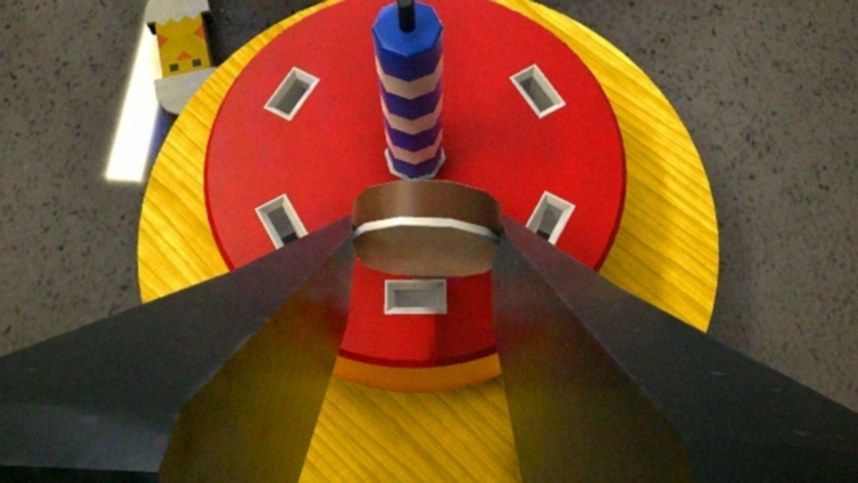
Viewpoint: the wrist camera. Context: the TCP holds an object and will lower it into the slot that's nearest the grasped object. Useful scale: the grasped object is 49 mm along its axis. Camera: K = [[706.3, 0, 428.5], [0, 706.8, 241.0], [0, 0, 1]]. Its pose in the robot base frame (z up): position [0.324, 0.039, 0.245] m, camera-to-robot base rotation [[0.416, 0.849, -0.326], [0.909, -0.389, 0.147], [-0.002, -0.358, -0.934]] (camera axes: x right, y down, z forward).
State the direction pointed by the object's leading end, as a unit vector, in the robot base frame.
[-0.07, 0.04, -1.00]

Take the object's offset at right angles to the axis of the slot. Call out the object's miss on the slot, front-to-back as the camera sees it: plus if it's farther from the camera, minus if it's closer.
+4 mm

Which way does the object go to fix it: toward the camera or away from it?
Toward the camera, 4 mm.

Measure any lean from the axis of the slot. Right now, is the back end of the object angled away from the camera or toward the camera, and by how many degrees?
Toward the camera, 4 degrees

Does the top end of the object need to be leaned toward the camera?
No

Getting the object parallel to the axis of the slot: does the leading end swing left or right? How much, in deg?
1° left

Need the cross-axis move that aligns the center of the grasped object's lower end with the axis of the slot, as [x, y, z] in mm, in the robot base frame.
[2.8, -4.6, 0.0]

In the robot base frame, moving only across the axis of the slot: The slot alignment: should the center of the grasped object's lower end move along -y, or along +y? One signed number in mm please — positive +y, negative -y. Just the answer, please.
-5

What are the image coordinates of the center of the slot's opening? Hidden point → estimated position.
[415, 296]

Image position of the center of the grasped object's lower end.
[428, 275]

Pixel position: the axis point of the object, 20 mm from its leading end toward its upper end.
[427, 251]

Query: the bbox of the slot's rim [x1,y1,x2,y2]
[389, 284, 441, 309]

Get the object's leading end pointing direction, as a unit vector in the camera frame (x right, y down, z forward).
[0.01, 0.29, 0.96]

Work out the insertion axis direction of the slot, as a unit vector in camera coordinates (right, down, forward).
[0.00, 0.36, 0.93]

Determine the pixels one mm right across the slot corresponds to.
4.4

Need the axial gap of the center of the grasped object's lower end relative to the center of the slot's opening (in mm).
2

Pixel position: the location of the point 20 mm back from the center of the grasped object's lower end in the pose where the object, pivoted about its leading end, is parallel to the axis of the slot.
[428, 244]

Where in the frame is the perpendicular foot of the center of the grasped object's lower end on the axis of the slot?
[415, 294]

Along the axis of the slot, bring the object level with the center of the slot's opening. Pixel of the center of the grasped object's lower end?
[428, 277]
